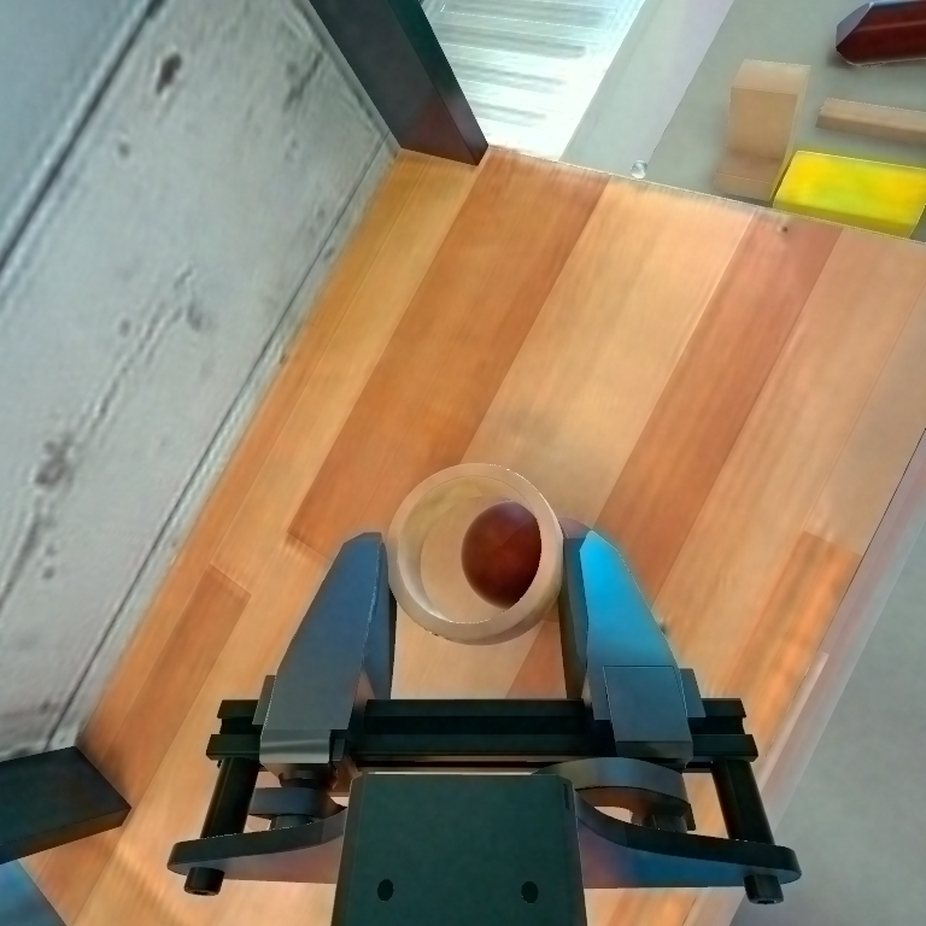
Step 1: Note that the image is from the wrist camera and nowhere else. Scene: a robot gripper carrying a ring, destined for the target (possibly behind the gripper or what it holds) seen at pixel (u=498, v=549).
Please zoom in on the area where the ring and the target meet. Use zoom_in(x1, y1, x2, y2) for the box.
zoom_in(340, 430, 600, 690)
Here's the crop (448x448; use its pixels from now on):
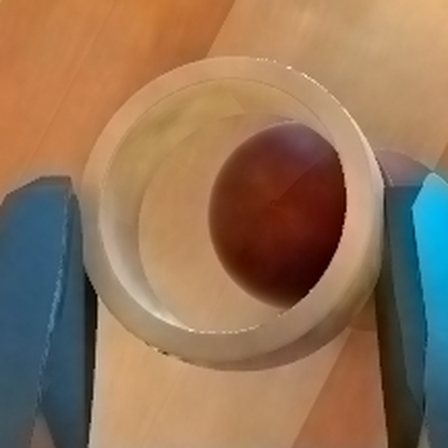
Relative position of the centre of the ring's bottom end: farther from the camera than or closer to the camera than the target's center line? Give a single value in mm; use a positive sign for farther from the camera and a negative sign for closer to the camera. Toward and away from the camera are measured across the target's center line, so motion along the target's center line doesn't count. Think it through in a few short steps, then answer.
Leading end at (247, 224), target at (273, 205)
Gap along the axis ≈ 3.8 mm
Pushed straight on, it lands at (255, 226)
Its miss has a component of 11.5 px farther from the camera
Scale that way ≈ 6.42 px/mm
Offset = 11.5 / 6.42 = 1.8 mm
Answer: 1.8
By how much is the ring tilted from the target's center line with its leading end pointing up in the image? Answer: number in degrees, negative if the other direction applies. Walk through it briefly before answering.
Leading end at (247, 224)
10 mm back along its center line: (229, 209)
If it were straight, that would be at (224, 218)
The difference has a component of 10.0 px up in the image
At about 7.44 px/mm, that's 10.0 / 7.44 = 1.3 mm
Its tail end leans asin(1.3 / 10) = 7° that way, so its leading end points down in the image
Answer: -7
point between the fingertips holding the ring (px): (235, 213)
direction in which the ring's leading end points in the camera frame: [0.28, 0.35, 0.90]
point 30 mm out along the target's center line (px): (201, 181)
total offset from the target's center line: 4.0 mm
